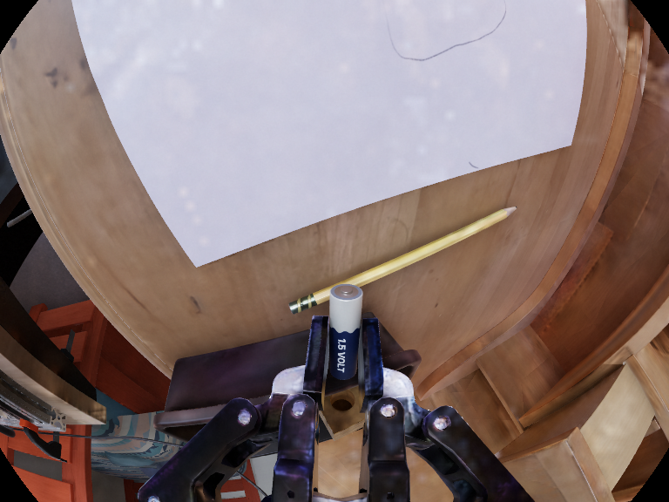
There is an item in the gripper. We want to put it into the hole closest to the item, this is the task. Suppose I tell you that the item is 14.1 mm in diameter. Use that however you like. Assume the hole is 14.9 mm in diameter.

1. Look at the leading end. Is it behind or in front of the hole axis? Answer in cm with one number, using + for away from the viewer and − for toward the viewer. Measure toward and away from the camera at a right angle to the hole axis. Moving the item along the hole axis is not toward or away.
0.76
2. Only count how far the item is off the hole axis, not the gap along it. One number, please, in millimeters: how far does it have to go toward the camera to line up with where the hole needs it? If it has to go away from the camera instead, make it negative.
+7.6 mm
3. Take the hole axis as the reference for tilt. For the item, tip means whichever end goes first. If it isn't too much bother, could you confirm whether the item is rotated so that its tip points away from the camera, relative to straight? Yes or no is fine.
No
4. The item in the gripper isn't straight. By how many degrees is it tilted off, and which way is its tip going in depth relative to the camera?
18.6°, tip toward the camera
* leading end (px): (343, 370)
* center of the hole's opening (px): (342, 399)
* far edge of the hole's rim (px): (343, 388)
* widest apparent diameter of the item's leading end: 27 px
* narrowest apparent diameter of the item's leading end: 19 px
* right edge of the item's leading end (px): (356, 371)
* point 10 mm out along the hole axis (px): (343, 394)
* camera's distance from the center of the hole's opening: 16.9 cm
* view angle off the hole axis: 17.2°
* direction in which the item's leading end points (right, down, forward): [-0.01, 0.92, 0.38]
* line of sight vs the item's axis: 42.1°
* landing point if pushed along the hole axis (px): (341, 388)
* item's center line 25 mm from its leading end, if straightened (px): (344, 348)
